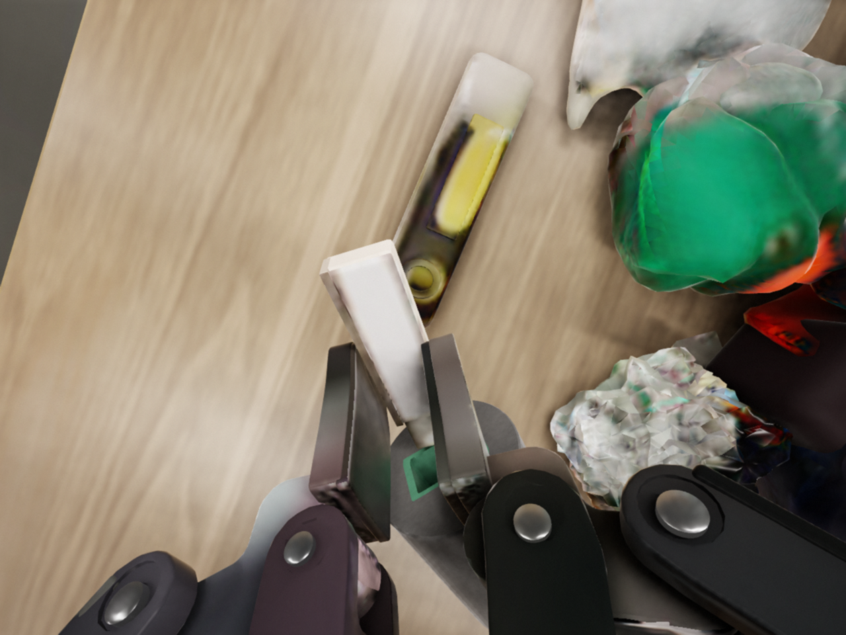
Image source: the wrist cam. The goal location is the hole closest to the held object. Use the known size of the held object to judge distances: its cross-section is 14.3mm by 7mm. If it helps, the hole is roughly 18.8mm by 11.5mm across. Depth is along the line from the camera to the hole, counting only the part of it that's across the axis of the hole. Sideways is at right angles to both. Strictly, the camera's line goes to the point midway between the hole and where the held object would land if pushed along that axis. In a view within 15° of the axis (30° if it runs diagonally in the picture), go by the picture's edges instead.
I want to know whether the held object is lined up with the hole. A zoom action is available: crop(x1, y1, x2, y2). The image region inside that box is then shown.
crop(280, 230, 580, 530)
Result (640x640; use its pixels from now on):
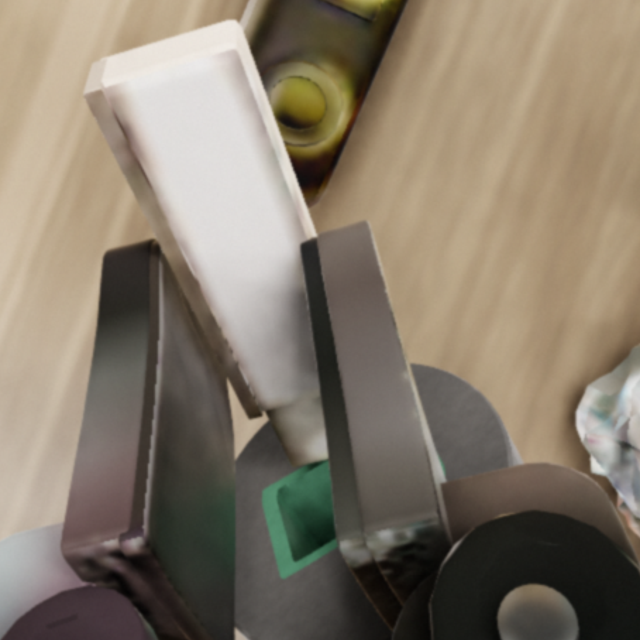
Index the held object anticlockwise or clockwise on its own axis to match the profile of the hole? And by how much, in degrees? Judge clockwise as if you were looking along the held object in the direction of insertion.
12.4° anticlockwise
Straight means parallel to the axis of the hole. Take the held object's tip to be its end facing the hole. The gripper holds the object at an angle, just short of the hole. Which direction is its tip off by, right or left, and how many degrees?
Left, 6.7 degrees
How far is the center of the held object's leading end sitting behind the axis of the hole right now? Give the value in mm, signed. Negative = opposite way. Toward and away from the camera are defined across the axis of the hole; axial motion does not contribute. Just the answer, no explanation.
6.4
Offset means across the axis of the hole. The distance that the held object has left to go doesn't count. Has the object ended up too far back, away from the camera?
Yes
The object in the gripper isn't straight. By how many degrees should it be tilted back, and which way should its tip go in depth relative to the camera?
8.5°, tip toward the camera
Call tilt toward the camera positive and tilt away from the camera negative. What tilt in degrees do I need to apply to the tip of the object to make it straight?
+8.5°
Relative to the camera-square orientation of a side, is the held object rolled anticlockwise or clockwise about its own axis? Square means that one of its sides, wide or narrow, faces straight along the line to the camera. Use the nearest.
Clockwise
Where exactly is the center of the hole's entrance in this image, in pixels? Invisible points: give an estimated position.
(350, 487)
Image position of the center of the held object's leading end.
(333, 444)
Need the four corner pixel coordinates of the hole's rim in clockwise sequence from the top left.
(274, 491), (401, 418), (434, 483), (293, 563)
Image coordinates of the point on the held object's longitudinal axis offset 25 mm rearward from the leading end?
(275, 309)
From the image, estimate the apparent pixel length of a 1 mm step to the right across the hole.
8.3
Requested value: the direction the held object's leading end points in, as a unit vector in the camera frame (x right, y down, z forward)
[0.28, 0.78, 0.57]
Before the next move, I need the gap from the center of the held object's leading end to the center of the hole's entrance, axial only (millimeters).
1.2
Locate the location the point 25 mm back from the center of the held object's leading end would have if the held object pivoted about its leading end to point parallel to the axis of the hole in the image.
(242, 307)
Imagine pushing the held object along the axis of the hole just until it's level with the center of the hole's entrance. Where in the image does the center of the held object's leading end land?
(337, 449)
